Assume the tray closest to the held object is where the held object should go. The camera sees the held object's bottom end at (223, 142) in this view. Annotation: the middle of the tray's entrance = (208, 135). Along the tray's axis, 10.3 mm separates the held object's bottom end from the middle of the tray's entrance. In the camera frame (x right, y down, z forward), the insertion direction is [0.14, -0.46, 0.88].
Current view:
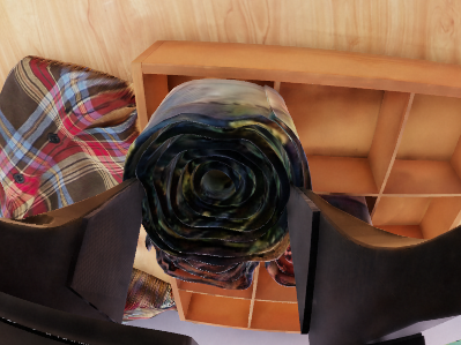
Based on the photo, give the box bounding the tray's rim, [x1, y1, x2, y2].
[142, 72, 276, 188]
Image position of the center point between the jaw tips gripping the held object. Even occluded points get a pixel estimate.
(217, 175)
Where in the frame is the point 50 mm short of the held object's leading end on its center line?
(218, 188)
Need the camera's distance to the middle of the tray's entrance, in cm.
20.7 cm
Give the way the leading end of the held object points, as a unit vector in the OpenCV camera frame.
[0.04, -0.33, 0.94]
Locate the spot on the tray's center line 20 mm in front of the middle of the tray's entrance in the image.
(201, 153)
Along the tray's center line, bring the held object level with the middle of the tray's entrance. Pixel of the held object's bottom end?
(226, 133)
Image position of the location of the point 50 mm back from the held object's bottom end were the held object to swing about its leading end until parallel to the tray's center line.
(207, 199)
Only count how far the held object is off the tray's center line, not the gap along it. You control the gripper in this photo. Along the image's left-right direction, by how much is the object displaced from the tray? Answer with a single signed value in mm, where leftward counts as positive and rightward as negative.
-10.8 mm
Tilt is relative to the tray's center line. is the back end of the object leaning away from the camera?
no
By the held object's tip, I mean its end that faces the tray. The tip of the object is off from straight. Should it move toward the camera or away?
toward
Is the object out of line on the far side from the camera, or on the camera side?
On the camera side, 5.8 mm.
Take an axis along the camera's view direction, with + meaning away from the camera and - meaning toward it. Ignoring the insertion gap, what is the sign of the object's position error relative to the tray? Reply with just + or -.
-
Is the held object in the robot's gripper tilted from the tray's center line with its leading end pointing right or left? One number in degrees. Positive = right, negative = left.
-3
